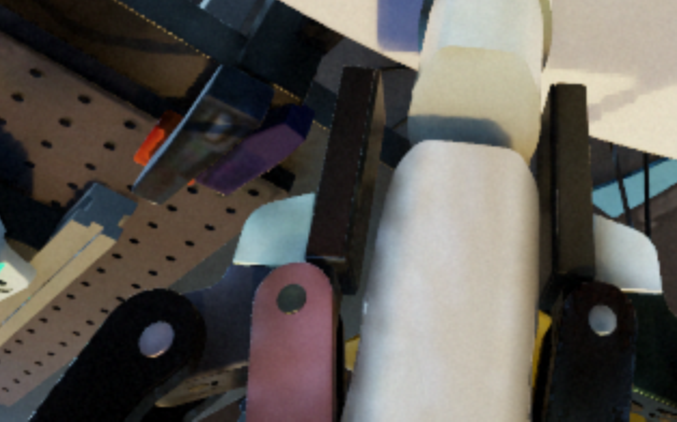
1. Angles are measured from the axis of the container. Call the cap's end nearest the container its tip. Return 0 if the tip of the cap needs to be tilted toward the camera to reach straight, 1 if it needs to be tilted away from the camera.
1
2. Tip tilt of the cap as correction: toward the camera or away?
As correction, the tip should be tilted 10° away from the camera.
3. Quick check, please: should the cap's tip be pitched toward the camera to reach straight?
No
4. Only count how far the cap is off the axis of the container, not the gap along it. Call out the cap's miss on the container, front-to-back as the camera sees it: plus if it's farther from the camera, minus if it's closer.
+15.8 mm
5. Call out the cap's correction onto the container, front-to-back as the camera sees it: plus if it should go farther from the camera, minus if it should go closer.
-15.8 mm
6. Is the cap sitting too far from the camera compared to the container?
Yes
